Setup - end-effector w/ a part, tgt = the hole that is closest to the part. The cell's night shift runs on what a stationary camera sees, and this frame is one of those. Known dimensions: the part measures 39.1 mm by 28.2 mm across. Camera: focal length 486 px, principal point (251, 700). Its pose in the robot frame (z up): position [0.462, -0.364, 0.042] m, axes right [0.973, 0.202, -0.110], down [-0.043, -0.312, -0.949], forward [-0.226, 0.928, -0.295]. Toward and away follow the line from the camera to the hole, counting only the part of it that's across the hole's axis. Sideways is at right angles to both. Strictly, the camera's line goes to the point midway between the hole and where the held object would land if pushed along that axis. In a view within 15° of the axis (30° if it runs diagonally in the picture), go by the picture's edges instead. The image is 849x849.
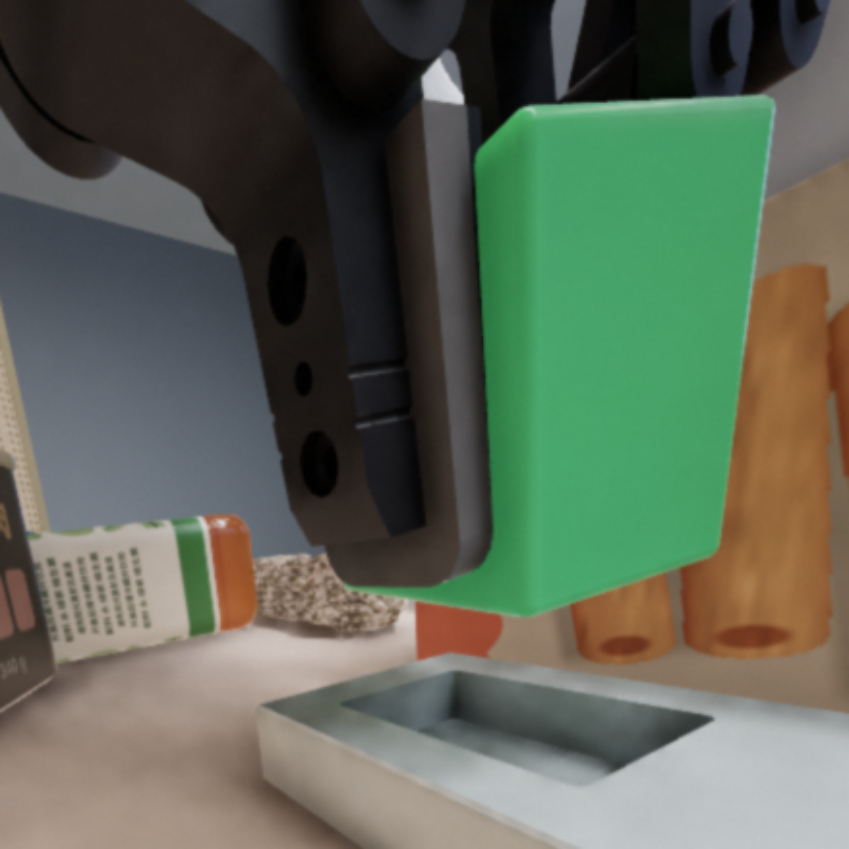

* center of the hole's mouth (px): (498, 709)
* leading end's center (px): (493, 578)
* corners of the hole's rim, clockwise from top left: (336, 703), (454, 668), (718, 717), (584, 790)
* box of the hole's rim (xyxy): [336, 668, 718, 790]
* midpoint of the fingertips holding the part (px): (494, 493)
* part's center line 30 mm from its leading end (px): (485, 333)
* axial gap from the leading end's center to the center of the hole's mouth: 19 mm
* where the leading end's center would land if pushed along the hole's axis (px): (489, 702)
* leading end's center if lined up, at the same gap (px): (504, 579)
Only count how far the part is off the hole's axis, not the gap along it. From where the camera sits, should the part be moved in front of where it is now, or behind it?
in front
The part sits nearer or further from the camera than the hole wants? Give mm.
Further, 3 mm.
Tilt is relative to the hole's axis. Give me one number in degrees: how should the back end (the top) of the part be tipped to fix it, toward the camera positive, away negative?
-6°
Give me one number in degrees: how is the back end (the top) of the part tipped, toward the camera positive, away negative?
+6°
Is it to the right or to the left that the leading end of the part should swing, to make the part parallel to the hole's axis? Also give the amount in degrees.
left, 4°
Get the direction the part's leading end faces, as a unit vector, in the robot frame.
[0.09, 0.09, -0.99]
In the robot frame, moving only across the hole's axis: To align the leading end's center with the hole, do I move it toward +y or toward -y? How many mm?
-y, 3 mm
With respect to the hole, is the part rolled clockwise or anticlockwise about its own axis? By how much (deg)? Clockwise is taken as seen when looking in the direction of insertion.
clockwise, 10°
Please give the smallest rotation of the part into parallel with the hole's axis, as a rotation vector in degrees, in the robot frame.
[-5, 5, 0]
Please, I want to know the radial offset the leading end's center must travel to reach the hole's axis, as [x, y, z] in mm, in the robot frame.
[0.5, -3.4, 0.0]
